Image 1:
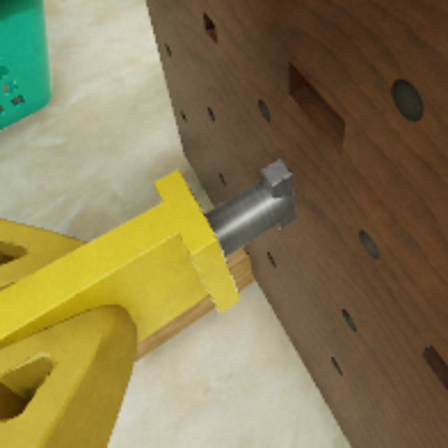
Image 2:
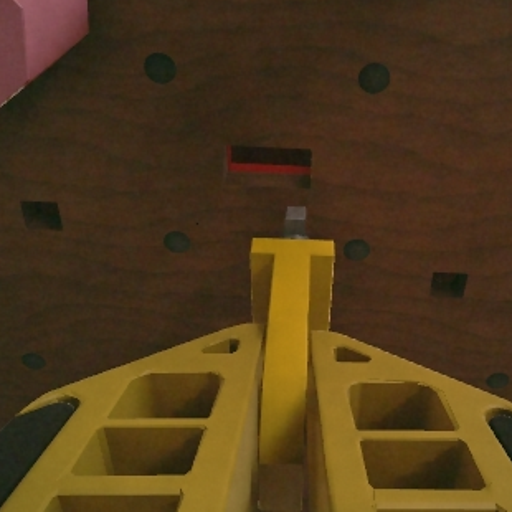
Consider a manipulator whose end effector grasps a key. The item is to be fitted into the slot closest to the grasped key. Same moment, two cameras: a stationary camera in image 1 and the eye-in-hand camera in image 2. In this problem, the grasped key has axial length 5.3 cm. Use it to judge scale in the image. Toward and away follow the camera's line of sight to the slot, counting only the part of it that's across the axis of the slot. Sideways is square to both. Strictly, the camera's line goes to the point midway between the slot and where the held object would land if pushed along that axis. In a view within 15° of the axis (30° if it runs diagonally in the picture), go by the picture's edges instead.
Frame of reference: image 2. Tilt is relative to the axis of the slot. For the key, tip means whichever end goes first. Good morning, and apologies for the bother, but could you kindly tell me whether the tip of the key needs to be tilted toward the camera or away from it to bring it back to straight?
Away
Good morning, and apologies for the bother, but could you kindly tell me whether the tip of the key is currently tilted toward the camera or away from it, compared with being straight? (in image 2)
Toward
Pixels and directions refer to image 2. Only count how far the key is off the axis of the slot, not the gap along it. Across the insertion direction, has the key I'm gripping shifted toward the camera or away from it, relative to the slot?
It has shifted away from the camera.
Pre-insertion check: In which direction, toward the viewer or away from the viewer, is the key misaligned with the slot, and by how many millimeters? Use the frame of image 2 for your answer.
Away from the viewer, 10 mm
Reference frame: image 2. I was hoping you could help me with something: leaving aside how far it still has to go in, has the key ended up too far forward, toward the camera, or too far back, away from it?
back
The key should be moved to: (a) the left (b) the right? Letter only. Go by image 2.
a
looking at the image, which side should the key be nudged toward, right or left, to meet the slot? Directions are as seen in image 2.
left
